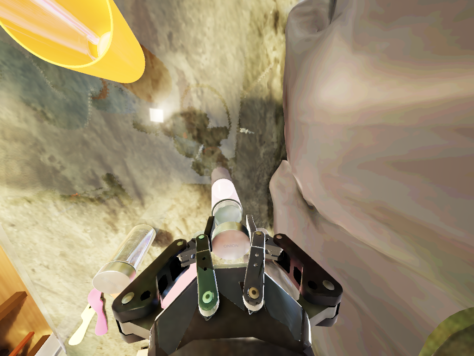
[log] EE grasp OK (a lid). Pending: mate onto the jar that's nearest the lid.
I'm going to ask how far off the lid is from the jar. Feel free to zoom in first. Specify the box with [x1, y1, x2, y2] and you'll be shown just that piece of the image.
[170, 160, 270, 260]
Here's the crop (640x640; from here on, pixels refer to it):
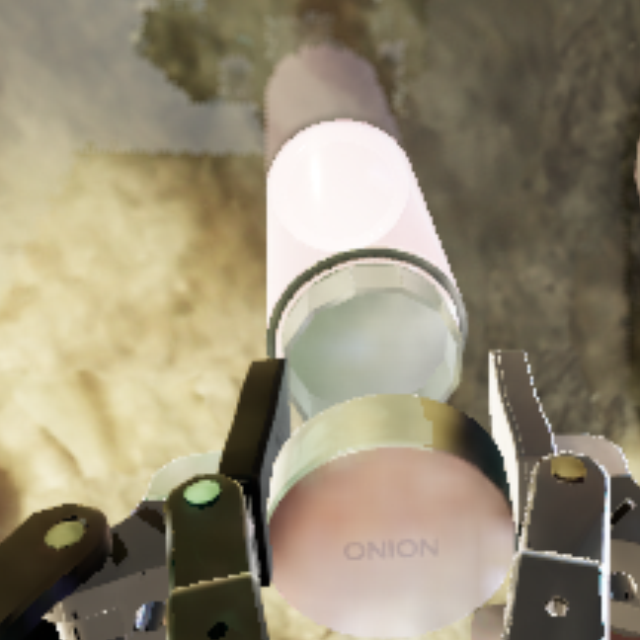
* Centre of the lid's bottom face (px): (389, 491)
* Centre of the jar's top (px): (374, 366)
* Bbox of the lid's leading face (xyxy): [269, 392, 508, 581]
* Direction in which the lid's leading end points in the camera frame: [-0.05, -0.35, 0.94]
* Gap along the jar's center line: 24.0 mm
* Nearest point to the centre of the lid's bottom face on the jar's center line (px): (389, 447)
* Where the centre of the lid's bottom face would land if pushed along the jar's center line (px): (374, 406)
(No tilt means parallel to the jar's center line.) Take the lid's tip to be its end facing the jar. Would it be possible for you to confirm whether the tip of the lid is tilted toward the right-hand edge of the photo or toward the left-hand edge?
It is tilted toward the right-hand edge.
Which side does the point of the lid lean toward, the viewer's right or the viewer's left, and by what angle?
The viewer's right, 7°
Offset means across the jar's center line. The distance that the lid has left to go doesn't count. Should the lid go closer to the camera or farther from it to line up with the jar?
Closer
